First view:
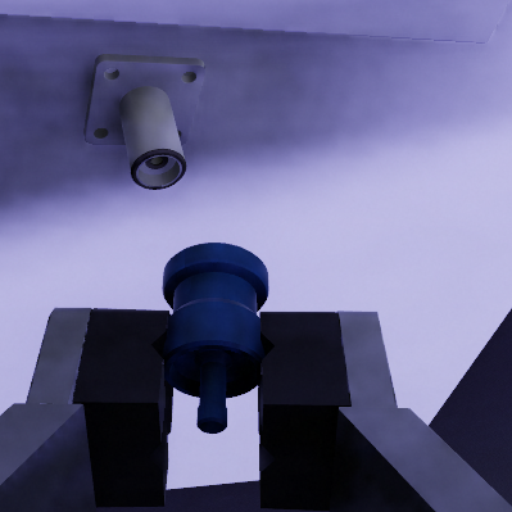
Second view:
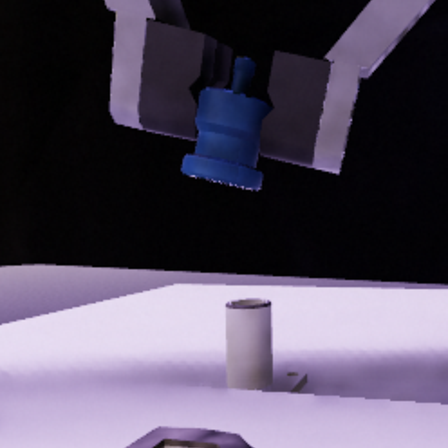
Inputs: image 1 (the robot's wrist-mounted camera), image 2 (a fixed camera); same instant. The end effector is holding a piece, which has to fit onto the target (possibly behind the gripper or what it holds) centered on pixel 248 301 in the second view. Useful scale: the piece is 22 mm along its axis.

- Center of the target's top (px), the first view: (159, 171)
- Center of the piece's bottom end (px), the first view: (215, 274)
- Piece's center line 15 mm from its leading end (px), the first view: (213, 374)
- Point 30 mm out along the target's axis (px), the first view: (197, 340)
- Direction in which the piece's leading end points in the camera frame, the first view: [0.02, -0.69, 0.72]
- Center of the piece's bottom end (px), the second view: (221, 182)
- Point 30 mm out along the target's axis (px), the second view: (245, 135)
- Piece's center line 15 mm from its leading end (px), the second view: (238, 98)
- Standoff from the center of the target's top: 21.5 mm
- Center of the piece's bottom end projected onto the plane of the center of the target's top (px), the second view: (223, 303)
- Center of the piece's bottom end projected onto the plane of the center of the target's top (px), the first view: (186, 159)
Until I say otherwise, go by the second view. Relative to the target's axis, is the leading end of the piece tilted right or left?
Left
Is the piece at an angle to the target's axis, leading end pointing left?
Yes
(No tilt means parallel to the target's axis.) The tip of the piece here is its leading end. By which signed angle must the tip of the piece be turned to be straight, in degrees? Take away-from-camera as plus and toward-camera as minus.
-3.4°
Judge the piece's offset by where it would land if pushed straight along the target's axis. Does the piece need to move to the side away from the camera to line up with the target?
Yes
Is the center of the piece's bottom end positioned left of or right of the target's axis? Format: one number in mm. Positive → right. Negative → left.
-4.4
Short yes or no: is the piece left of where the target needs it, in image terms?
Yes
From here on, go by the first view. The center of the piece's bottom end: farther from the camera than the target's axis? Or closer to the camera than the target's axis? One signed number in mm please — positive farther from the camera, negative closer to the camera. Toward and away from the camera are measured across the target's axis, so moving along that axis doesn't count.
-1.1
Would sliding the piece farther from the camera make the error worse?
No
